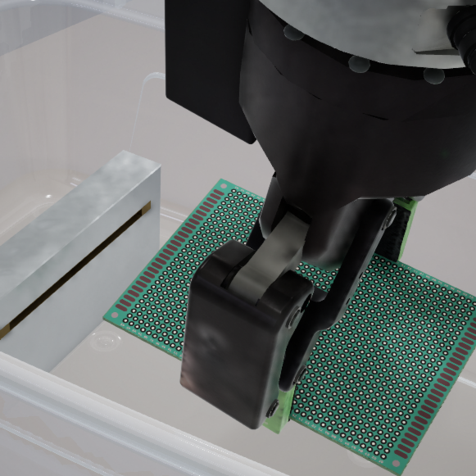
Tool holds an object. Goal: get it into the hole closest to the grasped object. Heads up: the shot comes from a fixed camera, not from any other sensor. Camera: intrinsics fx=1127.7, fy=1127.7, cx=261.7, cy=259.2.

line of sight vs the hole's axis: 62 degrees
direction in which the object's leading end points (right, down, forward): [-0.86, -0.42, 0.30]
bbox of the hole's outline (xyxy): [9, 208, 141, 330]

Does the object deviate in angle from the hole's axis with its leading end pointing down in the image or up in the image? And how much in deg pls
up, 4 degrees

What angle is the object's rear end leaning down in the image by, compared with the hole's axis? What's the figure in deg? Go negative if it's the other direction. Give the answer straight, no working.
+4
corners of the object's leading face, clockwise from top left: (220, 177), (220, 180), (102, 319), (102, 316)
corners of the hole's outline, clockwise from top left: (9, 322), (141, 208), (141, 215), (10, 330)
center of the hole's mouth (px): (80, 265)
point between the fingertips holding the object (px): (312, 340)

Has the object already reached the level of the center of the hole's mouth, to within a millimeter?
no
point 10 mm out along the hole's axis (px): (102, 274)

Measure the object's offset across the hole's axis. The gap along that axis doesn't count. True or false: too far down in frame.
False

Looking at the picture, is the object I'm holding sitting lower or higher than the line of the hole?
higher

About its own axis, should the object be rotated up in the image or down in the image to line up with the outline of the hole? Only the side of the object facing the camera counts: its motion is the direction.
up
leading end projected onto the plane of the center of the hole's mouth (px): (119, 227)
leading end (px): (164, 245)
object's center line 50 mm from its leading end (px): (277, 301)

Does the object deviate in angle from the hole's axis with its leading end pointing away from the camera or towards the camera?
towards

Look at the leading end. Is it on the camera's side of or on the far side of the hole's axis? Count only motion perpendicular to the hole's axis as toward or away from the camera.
far side
